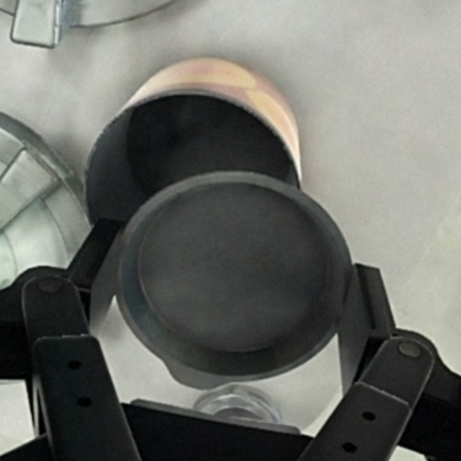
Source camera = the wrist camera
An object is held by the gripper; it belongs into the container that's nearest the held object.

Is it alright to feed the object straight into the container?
Not yet. Move the object 16.4 mm to the left and 16.2 mm nearer to the camera. Then guide it straight in.
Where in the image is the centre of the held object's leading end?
(233, 271)
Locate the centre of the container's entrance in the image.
(190, 200)
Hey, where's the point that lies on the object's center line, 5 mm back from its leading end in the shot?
(232, 280)
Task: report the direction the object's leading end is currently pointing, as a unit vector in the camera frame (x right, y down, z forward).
[0.06, -0.38, 0.92]
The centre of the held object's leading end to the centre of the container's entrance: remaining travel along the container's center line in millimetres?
5.7 mm
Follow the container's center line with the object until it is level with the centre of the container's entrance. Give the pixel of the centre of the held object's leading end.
(234, 262)
